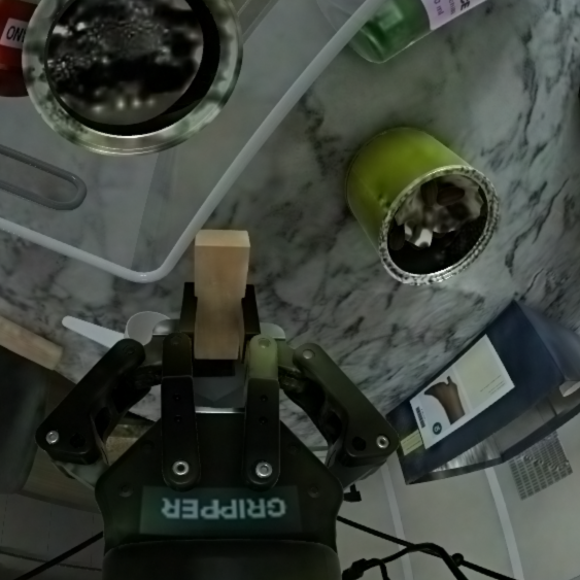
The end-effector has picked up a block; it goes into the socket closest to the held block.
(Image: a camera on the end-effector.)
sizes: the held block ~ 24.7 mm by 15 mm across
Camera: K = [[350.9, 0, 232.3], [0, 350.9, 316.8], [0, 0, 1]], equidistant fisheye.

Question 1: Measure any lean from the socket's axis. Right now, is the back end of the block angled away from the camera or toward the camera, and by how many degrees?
Away from the camera, 5 degrees
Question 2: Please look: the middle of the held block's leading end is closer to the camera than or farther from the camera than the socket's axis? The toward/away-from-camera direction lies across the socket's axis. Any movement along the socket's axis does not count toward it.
Farther
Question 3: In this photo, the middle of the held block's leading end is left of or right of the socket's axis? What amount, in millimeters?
Right, 2.2 mm
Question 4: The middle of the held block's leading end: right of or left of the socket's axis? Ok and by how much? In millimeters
Right, 2.2 mm
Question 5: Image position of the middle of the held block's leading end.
(216, 350)
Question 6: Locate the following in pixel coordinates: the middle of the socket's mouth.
(212, 364)
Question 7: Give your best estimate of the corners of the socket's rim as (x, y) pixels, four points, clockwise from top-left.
(189, 353), (233, 352), (235, 376), (189, 377)
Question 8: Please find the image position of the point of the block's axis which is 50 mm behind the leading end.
(219, 282)
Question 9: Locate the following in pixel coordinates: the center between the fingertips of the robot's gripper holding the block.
(218, 297)
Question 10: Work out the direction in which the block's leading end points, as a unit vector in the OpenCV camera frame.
[-0.07, 0.73, 0.68]
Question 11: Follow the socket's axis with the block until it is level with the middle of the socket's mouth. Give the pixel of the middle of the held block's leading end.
(215, 361)
